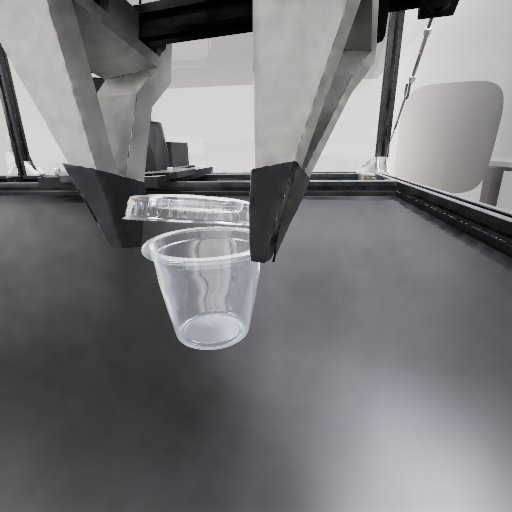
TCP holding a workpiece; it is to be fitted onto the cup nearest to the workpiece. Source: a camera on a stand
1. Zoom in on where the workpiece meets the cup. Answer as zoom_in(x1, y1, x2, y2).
zoom_in(70, 80, 340, 350)
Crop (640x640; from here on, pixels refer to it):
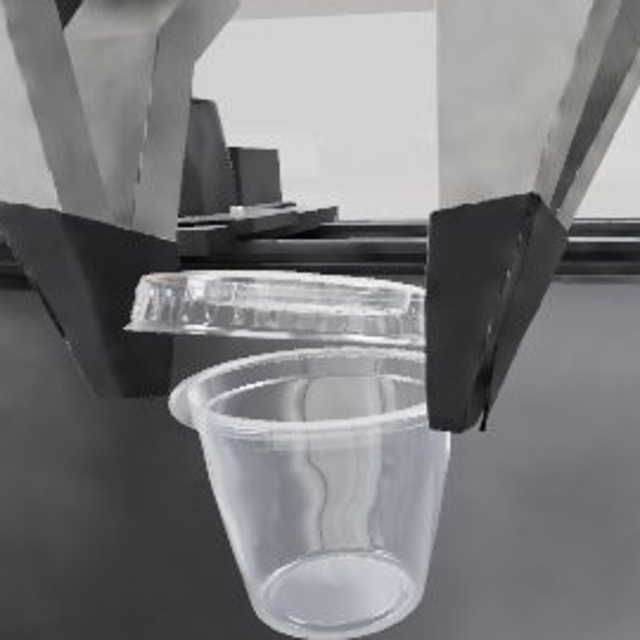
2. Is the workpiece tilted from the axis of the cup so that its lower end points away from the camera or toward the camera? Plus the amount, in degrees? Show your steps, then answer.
If it were straight, the workpiece would be seen about 78° from end-on
It's seen about 90° from end-on
Its top leans 90 - 78 = 12° away from the camera, so its lower end points toward the camera
Answer: toward, 12 degrees
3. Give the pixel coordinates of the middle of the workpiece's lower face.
x=300, y=339
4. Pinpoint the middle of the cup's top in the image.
x=325, y=379
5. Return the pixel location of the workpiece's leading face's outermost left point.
x=127, y=329
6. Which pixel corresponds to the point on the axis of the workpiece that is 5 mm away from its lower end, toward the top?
x=301, y=304
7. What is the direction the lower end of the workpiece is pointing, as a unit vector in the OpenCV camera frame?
[-0.06, 0.99, 0.10]
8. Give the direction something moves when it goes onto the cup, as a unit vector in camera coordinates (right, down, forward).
[0.02, 0.95, 0.31]
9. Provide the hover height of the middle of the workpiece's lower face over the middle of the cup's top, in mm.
5.9 mm
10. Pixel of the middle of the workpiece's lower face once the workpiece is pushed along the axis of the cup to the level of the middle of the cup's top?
x=303, y=378
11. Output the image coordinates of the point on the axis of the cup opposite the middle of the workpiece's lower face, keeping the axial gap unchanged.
x=323, y=340
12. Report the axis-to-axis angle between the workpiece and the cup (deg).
13 degrees
